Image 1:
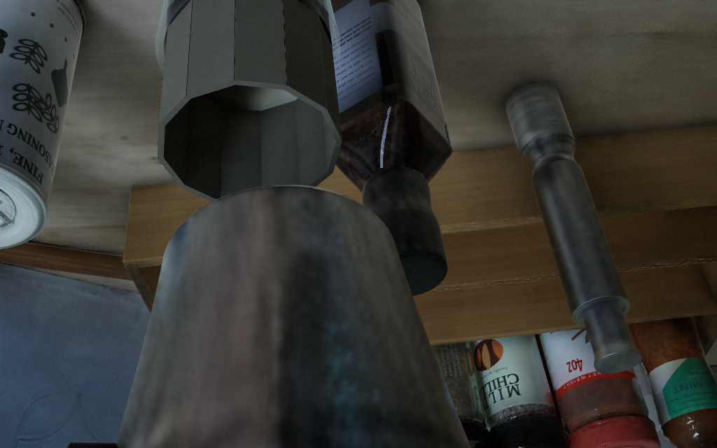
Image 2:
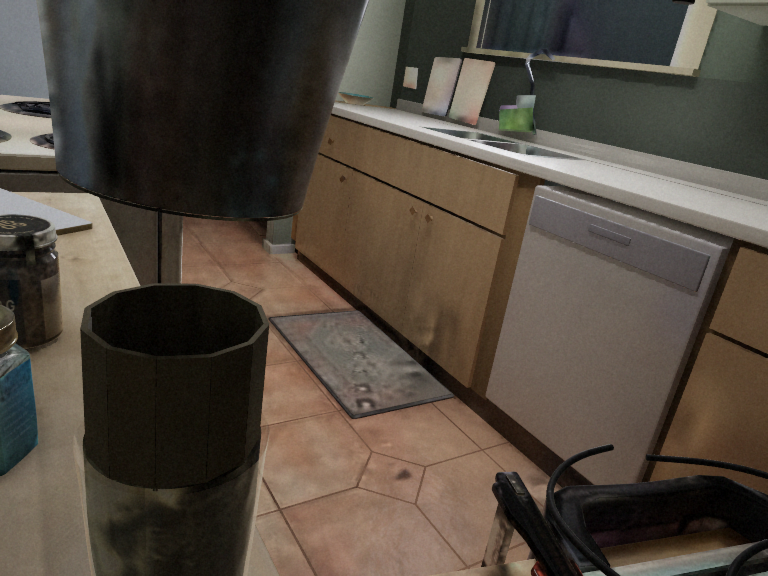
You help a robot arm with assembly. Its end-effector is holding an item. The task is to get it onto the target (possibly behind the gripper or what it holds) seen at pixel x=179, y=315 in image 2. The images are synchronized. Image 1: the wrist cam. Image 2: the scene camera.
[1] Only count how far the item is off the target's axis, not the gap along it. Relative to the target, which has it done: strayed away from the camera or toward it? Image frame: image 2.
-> toward
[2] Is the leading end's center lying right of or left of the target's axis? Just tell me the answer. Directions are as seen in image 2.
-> right
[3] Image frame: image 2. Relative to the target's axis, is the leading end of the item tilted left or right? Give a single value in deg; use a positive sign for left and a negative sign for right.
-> 4
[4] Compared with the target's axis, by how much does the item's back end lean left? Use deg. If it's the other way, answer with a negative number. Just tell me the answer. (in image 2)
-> -4
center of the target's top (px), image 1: x=250, y=149
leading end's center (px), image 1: x=281, y=267
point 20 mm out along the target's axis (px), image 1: x=250, y=217
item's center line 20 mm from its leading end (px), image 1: x=285, y=348
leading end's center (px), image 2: x=188, y=187
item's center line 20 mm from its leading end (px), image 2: x=199, y=89
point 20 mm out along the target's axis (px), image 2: x=181, y=237
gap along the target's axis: 0.033 m
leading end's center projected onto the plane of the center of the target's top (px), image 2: x=184, y=327
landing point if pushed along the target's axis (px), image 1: x=277, y=149
